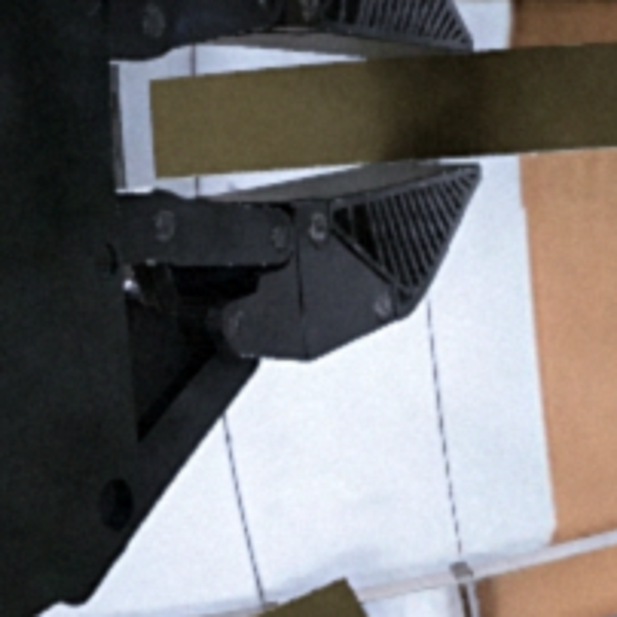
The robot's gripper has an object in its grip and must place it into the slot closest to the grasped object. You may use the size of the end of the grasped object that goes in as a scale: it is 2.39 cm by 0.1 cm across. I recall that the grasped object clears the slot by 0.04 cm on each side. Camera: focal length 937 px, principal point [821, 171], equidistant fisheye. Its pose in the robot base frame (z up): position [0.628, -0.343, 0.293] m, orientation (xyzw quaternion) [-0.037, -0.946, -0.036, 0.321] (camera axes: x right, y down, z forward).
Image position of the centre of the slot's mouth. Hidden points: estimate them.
[117, 142]
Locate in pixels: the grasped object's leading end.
[151, 130]
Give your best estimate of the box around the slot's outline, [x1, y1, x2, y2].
[112, 92, 123, 193]
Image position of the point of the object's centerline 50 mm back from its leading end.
[339, 114]
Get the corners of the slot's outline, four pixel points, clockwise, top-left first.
[112, 92], [115, 92], [123, 192], [119, 193]
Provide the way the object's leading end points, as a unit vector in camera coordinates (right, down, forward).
[-0.98, 0.07, -0.21]
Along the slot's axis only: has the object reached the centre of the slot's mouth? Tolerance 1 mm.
no
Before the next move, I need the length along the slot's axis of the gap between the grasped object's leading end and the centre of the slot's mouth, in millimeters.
13.7 mm
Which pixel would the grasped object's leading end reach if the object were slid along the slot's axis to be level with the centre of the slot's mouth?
[105, 135]
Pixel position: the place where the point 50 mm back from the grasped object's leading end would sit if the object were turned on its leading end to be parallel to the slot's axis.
[341, 114]
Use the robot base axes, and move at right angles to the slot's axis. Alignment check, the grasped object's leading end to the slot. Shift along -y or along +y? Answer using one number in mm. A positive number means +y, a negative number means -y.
2.1
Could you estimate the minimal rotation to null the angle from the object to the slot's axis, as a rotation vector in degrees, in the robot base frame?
[0, -1, 0]
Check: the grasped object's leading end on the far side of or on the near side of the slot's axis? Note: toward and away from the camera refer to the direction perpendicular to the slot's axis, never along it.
near side
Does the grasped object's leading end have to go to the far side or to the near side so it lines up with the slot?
far side
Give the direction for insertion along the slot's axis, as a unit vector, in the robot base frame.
[0.91, 0.00, -0.40]
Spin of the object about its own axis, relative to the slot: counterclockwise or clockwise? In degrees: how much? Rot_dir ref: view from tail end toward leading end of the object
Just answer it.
0°
